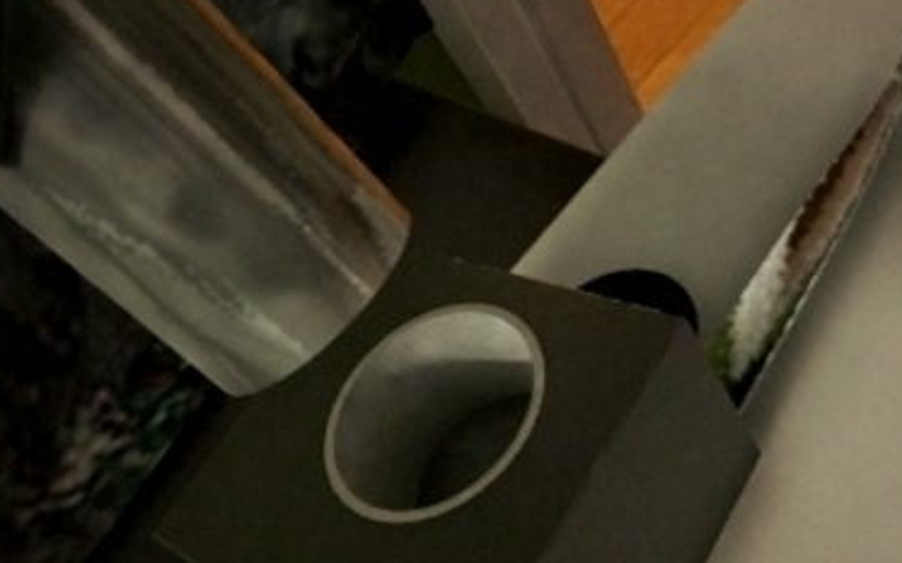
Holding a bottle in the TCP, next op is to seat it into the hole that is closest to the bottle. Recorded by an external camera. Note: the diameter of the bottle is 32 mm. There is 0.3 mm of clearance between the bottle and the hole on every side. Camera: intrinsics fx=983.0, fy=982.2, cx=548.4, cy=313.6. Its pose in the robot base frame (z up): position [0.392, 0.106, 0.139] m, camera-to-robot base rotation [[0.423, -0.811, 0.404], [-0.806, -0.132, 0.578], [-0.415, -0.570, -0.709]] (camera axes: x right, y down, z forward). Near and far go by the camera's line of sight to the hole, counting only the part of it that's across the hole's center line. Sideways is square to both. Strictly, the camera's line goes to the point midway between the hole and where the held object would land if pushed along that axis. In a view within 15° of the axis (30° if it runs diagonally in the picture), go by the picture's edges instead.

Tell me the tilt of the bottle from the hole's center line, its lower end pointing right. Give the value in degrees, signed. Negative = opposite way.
2

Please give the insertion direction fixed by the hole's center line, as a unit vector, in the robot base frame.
[0.00, 0.00, -1.00]

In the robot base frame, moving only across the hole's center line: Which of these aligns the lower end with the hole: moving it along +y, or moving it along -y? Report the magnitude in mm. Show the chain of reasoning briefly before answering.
Move right ≈ 0.7 mm, along [0.92, -0.38, 0.00]
Move to the far side ≈ -3.7 mm, along [0.38, 0.92, 0.00]
y: 0.7 × -0.38 + -3.7 × 0.92 = -3.7 mm
Final answer: 3.7 mm -y

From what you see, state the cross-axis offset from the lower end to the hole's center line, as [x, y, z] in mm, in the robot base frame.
[-0.8, -3.6, 0.0]

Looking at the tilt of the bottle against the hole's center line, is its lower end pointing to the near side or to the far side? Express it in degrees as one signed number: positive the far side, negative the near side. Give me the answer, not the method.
-17

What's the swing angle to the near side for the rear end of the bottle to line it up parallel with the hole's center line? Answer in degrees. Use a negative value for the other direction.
17

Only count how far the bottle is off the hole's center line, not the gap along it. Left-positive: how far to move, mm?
-0.7 mm

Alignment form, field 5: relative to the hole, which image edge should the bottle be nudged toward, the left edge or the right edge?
Right edge

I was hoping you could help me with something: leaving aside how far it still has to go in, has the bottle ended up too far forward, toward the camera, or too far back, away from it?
back
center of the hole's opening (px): (430, 405)
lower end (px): (313, 295)
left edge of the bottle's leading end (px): (221, 387)
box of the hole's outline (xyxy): [333, 312, 534, 511]
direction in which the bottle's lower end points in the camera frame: [0.59, 0.65, 0.48]
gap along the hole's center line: 25.2 mm
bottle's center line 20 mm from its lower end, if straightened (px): (209, 192)
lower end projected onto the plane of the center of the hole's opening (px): (414, 396)
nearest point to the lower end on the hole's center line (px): (329, 304)
